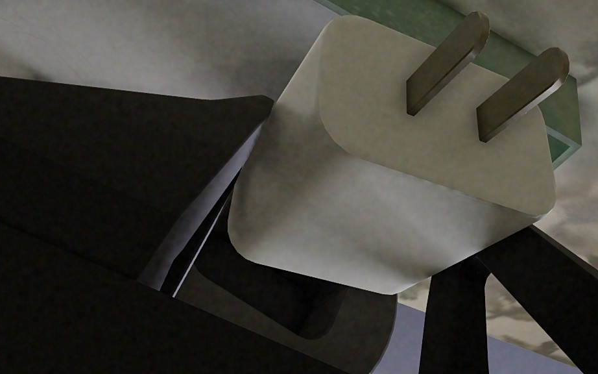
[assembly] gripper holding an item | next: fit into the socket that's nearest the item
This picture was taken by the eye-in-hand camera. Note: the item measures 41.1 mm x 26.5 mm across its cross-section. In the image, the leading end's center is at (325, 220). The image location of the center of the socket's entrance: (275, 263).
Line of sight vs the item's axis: 35°
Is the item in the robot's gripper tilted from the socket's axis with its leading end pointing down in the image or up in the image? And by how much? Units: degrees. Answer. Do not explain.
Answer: 2° up
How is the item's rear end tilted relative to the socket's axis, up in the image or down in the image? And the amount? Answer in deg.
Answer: 2° down
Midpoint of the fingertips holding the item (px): (361, 169)
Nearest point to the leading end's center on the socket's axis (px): (334, 202)
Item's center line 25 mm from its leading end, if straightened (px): (384, 160)
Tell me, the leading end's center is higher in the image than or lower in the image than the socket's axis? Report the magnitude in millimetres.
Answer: 4.9 mm lower
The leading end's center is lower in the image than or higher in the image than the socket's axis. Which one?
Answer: Lower
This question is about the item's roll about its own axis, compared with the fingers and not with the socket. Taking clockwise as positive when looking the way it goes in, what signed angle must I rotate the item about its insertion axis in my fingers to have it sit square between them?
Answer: 13°
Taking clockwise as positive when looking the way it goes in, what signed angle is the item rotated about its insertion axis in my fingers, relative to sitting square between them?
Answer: -13°
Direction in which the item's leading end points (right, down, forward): [-0.42, 0.46, 0.79]
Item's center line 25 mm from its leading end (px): (386, 165)
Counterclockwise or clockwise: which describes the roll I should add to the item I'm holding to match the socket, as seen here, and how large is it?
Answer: Clockwise, 21°.
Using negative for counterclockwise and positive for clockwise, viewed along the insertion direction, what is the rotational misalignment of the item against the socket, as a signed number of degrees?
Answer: -21°
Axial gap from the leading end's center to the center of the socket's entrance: 36.7 mm
